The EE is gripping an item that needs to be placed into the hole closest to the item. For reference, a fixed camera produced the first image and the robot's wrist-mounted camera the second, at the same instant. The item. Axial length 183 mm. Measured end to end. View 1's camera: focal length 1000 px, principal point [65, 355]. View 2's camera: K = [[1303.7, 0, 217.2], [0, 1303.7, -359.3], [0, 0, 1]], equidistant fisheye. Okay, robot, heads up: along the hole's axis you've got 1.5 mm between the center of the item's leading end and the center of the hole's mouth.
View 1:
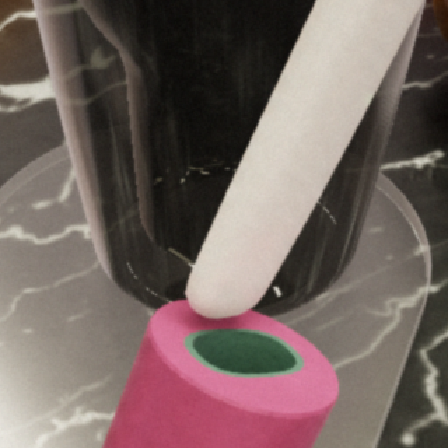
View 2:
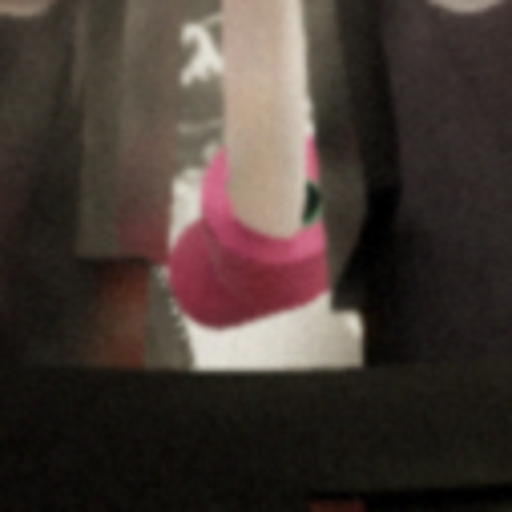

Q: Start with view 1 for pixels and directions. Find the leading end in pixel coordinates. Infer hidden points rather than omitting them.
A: [212, 315]
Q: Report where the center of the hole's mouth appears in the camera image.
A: [244, 352]
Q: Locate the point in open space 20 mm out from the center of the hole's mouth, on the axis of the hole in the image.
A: [298, 229]
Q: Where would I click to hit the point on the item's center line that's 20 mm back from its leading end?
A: [270, 199]
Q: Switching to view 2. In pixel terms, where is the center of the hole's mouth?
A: [276, 194]
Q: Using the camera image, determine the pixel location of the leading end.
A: [267, 226]
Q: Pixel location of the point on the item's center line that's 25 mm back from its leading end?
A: [266, 166]
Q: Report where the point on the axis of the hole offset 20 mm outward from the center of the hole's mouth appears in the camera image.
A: [274, 152]
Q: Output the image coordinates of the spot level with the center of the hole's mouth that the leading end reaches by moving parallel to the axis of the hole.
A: [267, 229]
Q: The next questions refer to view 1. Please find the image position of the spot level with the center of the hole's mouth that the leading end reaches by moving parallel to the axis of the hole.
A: [208, 323]
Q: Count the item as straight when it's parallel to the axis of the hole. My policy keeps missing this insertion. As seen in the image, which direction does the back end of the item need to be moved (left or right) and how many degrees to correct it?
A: Left, 4 degrees
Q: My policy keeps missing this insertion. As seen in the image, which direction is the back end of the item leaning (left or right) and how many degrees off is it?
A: Right, 4 degrees
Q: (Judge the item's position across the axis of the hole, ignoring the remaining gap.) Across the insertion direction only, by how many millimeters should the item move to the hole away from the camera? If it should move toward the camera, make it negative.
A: -3.9 mm
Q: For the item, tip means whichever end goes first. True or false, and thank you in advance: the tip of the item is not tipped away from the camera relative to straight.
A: False
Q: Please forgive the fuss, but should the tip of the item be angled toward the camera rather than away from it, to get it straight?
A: Yes
